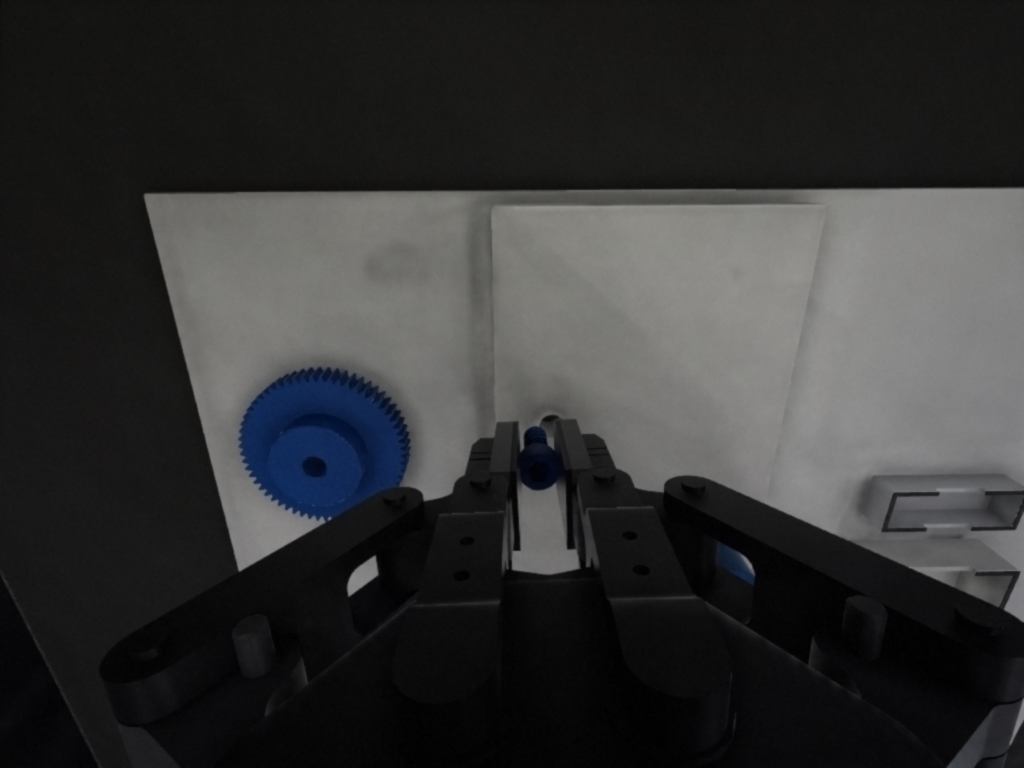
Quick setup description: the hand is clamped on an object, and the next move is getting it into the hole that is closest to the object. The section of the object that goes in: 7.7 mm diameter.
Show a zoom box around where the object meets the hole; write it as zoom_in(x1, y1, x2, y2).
zoom_in(470, 400, 600, 530)
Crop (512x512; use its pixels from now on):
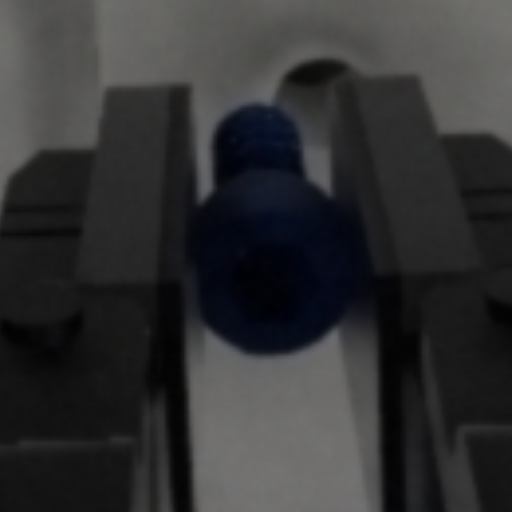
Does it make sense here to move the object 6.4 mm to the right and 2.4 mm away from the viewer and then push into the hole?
Not yet. Tilt the object's tail end 4.7 degrees away from the viewer, pivoting on its leading end. Then make that move, and slide it straight in.
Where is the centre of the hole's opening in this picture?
(322, 105)
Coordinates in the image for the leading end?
(255, 144)
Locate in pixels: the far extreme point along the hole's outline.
(329, 149)
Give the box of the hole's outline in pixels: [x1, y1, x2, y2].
[273, 61, 372, 149]
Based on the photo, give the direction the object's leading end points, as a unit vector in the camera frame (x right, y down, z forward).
[-0.01, -0.30, 0.96]
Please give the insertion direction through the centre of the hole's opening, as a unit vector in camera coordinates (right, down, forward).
[-0.02, -0.37, 0.93]
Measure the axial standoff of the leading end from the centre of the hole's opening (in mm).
10.0
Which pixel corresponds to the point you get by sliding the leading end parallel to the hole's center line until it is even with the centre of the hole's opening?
(249, 93)
